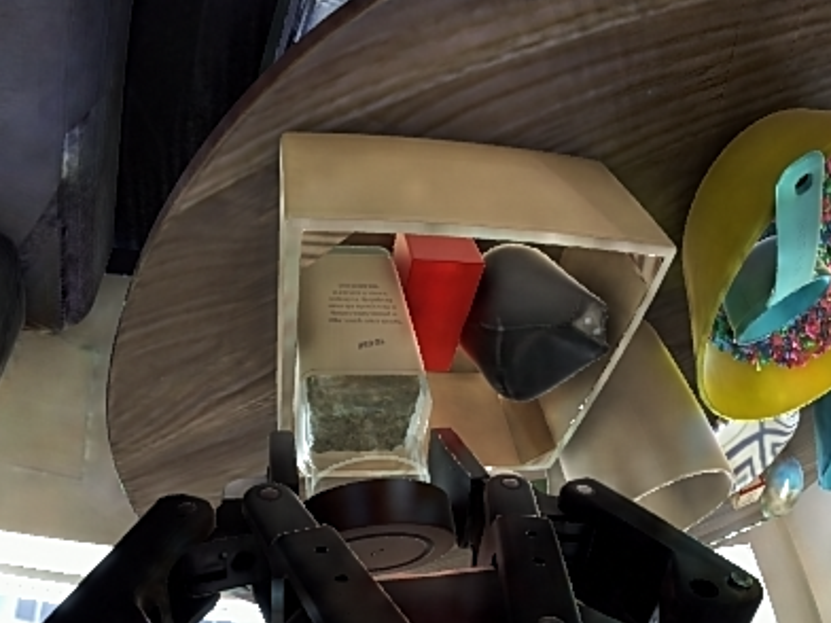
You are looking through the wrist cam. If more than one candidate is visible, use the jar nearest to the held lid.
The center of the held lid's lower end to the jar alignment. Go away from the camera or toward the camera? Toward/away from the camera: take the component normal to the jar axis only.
away
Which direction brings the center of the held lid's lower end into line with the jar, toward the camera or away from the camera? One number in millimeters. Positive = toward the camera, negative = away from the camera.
-9.1
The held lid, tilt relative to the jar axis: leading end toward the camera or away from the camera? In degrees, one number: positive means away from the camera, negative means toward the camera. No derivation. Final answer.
-4
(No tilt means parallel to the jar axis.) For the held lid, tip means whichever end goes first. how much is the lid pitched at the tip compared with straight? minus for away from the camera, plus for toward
+4°
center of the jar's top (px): [368, 490]
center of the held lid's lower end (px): [372, 513]
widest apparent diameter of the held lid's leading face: 156 px
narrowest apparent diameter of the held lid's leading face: 61 px
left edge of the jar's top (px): [306, 498]
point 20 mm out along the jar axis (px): [375, 549]
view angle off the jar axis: 60 deg
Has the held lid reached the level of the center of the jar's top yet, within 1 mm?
no
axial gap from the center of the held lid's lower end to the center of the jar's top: 12.8 mm
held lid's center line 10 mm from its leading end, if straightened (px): [376, 545]
